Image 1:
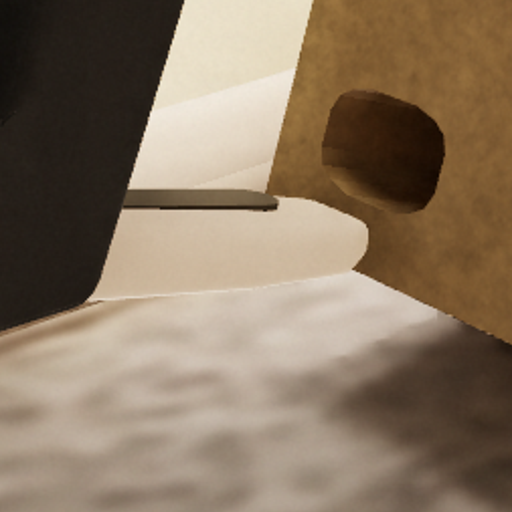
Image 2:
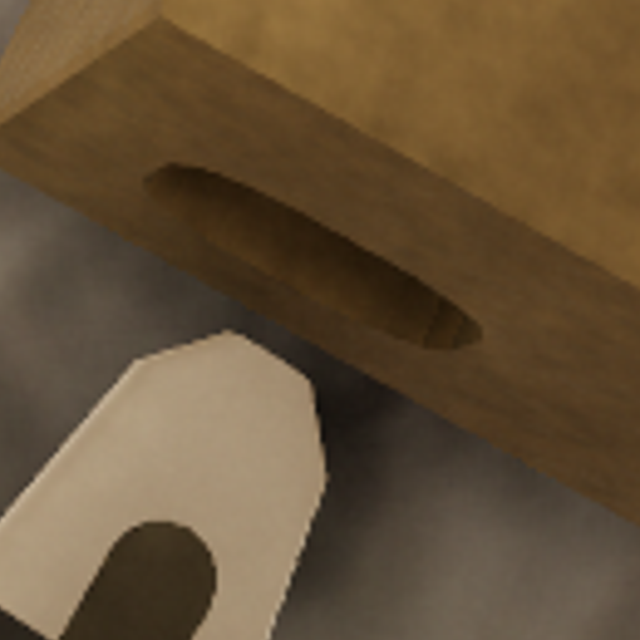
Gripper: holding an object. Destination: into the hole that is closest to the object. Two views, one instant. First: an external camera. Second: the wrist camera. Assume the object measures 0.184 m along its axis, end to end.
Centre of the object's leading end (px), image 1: (353, 235)
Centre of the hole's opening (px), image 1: (381, 151)
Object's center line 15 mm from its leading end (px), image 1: (188, 240)
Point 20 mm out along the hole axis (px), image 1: (178, 118)
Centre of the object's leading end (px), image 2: (267, 358)
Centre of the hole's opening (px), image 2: (310, 259)
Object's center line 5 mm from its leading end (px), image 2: (206, 462)
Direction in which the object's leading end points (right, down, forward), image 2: [0.52, -0.81, 0.26]
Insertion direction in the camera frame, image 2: [0.43, -0.82, 0.37]
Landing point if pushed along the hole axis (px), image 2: (290, 306)
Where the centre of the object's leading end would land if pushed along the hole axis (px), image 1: (375, 237)
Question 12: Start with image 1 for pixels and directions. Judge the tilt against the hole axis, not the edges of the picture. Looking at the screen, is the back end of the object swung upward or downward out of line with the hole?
downward
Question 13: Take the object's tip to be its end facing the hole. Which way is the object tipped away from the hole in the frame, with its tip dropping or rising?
rising
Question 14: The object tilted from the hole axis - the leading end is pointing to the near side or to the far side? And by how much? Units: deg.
Near side, 6°
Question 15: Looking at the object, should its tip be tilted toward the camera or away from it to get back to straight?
away
